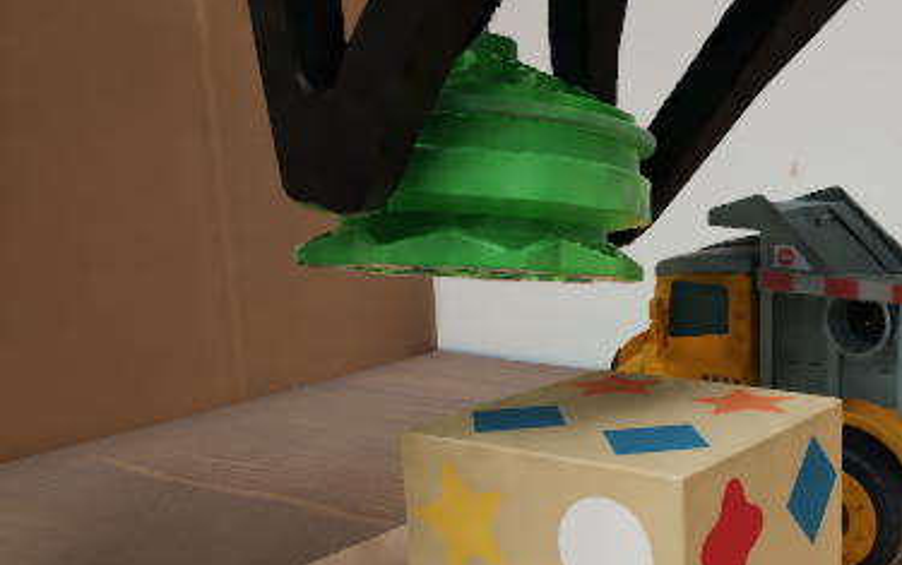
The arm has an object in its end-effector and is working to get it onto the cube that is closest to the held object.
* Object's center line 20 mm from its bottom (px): (479, 138)
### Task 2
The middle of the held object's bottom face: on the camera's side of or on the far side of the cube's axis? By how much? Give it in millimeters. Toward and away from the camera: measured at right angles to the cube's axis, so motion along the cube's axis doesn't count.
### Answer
2.2 mm to the camera's side
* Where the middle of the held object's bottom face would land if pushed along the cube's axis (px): (482, 419)
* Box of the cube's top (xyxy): [395, 363, 845, 475]
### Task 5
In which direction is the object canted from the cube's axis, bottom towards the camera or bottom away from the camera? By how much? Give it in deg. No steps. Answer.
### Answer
9.4° towards
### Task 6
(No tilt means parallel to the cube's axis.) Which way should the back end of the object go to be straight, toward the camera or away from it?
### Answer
Toward the camera, by 9.4°.
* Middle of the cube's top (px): (633, 409)
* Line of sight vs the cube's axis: 75.7°
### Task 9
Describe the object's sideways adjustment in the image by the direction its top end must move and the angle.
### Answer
Left, 4.0°
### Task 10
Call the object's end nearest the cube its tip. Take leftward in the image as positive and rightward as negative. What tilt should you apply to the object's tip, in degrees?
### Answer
-4.0°
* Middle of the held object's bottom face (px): (475, 275)
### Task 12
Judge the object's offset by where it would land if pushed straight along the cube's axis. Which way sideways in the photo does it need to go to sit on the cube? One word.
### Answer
right
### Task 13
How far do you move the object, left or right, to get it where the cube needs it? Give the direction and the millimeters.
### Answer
22.7 mm right
